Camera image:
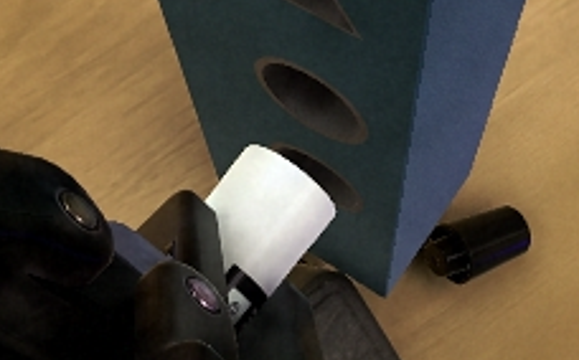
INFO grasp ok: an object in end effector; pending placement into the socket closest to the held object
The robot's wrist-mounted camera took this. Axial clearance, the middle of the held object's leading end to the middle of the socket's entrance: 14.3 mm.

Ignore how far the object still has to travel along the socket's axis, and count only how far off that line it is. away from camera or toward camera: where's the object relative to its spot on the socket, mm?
toward camera, 4.2 mm

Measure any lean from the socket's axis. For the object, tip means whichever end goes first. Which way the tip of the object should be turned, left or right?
It should be turned to the left.

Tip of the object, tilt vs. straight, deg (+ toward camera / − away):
2.2°

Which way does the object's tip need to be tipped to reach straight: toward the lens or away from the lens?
Away from the lens, by 2.2°.

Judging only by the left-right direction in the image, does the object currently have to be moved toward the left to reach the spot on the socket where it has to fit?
Yes

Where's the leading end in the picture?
(292, 179)

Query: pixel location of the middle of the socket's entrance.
(310, 101)

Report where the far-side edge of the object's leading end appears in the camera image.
(284, 189)

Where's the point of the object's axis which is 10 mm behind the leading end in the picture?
(254, 226)

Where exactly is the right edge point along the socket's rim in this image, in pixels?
(357, 134)

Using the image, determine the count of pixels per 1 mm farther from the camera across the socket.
2.1

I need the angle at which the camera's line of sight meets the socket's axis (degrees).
69.6

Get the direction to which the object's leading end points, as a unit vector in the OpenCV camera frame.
[0.62, -0.77, 0.13]

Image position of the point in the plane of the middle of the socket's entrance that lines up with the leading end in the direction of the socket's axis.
(340, 111)
